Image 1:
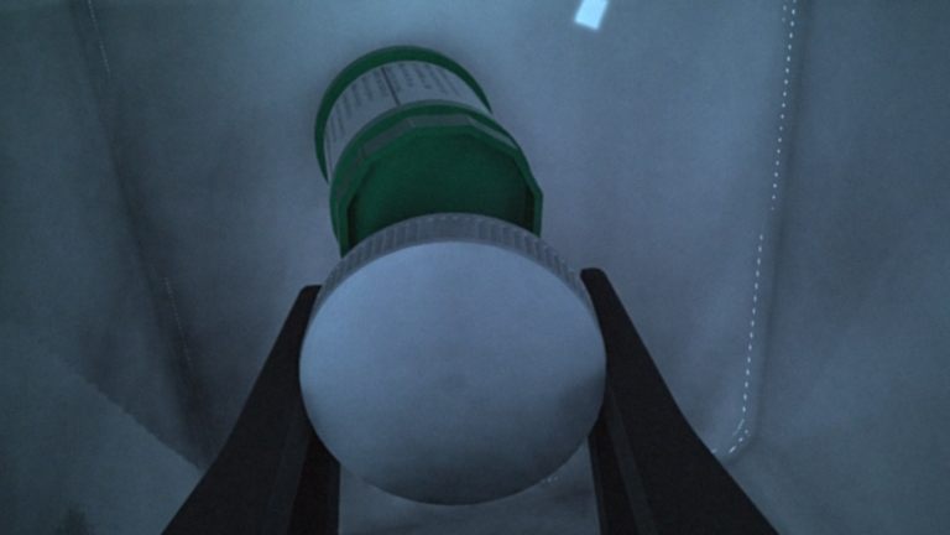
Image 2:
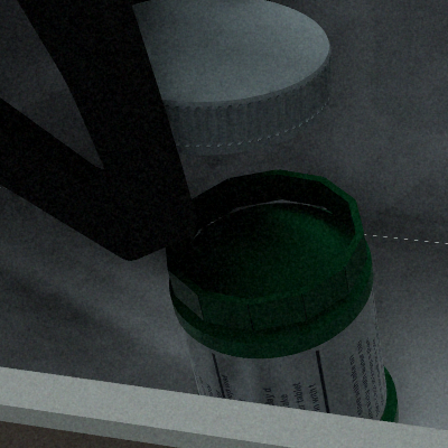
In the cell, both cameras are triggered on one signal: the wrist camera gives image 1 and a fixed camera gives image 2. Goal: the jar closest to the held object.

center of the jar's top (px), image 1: [442, 225]
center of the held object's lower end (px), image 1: [454, 349]
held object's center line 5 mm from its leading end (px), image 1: [453, 367]
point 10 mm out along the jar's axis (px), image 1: [453, 251]
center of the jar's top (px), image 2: [263, 233]
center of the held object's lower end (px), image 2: [207, 93]
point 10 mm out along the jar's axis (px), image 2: [255, 190]
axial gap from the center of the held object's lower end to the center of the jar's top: 27 mm
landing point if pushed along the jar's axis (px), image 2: [234, 216]
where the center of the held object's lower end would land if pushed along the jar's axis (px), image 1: [425, 265]
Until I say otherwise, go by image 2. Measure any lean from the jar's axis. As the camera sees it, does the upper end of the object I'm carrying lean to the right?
Yes
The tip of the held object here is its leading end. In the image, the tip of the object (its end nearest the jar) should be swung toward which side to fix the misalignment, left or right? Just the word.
right
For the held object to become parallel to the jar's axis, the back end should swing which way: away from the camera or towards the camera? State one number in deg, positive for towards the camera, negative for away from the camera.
8
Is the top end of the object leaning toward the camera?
No
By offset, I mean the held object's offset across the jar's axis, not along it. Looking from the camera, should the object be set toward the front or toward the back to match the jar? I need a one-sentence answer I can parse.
It should be set toward the front.
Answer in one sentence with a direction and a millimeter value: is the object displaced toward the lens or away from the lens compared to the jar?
It is displaced 6 mm away from the lens.
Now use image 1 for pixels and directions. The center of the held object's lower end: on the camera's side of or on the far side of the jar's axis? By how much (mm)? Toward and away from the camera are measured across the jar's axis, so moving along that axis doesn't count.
far side, 6 mm
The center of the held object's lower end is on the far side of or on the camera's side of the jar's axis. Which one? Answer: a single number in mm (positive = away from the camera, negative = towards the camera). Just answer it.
6
